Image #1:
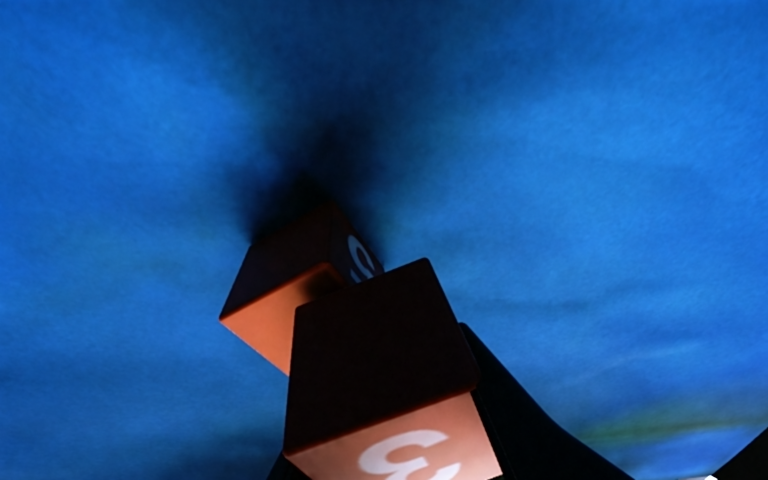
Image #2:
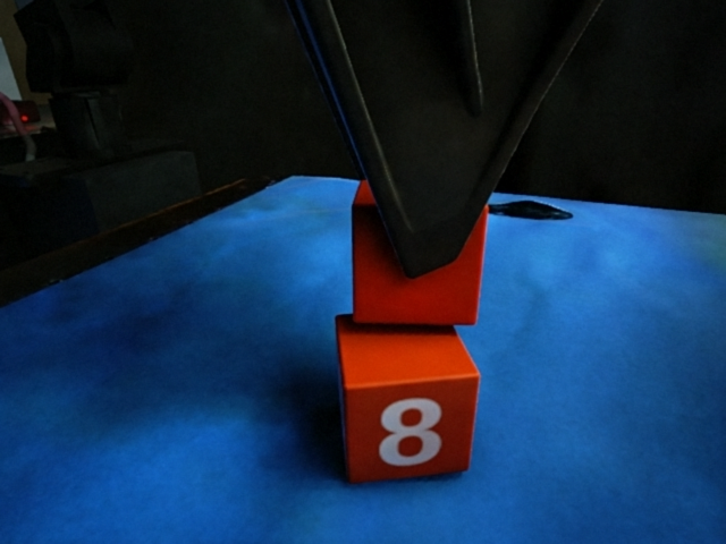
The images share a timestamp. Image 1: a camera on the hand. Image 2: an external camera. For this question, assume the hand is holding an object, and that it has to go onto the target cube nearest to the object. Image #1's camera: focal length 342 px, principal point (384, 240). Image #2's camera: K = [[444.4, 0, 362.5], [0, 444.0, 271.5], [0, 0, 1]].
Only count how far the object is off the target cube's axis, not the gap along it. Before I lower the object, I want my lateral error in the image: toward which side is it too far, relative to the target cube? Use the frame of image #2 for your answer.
The right.
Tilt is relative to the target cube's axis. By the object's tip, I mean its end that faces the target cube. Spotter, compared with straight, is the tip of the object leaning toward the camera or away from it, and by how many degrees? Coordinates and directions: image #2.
Toward the camera, 4°
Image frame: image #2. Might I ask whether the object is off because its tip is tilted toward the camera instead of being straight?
Yes
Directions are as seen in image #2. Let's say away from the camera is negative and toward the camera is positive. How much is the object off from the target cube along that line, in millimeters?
-17.0 mm
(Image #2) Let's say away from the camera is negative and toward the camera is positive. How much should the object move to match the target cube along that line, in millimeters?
+17.0 mm
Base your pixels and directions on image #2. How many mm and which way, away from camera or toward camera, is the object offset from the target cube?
17.0 mm away from the camera.
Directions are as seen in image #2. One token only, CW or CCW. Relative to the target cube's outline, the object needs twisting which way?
CCW
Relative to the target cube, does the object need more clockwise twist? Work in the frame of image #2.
No.
